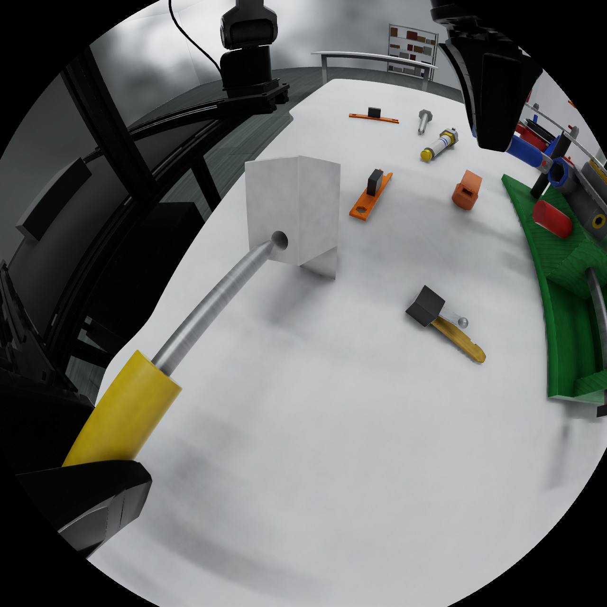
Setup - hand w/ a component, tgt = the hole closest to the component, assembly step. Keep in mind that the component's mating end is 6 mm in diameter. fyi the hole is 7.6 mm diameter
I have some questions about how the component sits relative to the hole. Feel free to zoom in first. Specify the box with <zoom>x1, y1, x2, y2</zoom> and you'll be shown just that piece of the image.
<zoom>200, 200, 310, 310</zoom>
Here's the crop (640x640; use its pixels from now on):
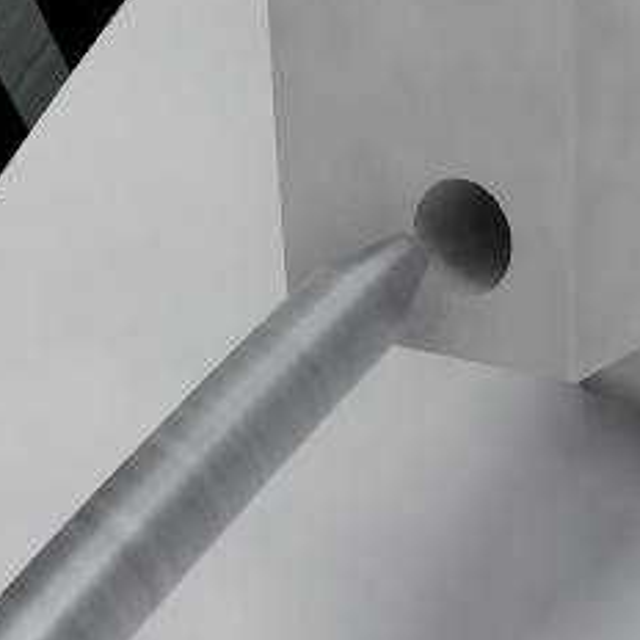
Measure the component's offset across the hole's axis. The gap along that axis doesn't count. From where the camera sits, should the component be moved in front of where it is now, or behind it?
behind
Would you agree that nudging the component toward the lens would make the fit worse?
Yes
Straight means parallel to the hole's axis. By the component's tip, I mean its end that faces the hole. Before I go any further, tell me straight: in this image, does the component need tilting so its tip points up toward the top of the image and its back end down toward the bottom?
No
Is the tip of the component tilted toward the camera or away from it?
toward
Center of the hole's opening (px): [461, 237]
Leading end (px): [412, 249]
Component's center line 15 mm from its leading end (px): [249, 416]
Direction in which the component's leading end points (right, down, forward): [0.47, -0.71, 0.53]
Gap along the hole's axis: 6.7 mm
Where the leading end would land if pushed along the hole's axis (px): [482, 224]
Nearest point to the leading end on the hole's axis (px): [392, 262]
